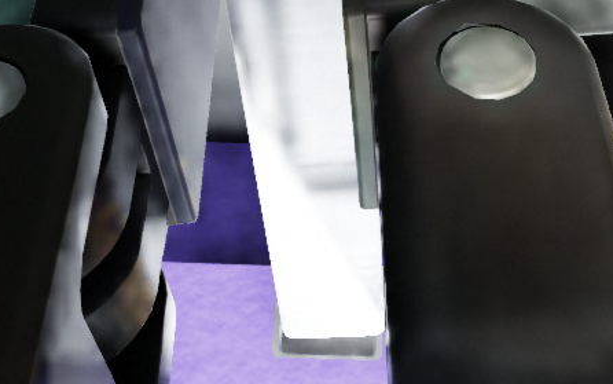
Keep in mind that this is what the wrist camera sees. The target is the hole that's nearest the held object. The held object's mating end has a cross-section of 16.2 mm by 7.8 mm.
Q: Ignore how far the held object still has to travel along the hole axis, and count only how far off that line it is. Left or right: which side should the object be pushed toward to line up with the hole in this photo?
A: left

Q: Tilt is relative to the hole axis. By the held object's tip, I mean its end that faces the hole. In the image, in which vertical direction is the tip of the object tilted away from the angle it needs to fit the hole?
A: Down

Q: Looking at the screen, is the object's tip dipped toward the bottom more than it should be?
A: Yes

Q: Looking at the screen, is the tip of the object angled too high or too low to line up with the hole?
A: Too low

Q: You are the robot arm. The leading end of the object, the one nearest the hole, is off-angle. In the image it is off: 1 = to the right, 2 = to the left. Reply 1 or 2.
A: 1

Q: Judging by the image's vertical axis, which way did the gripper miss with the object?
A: Down

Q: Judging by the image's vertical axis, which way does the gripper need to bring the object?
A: Up

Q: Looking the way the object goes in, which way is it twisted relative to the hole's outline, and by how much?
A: Counterclockwise, 4.7°

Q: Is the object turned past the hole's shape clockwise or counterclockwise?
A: counterclockwise

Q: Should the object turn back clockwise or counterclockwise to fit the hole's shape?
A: clockwise
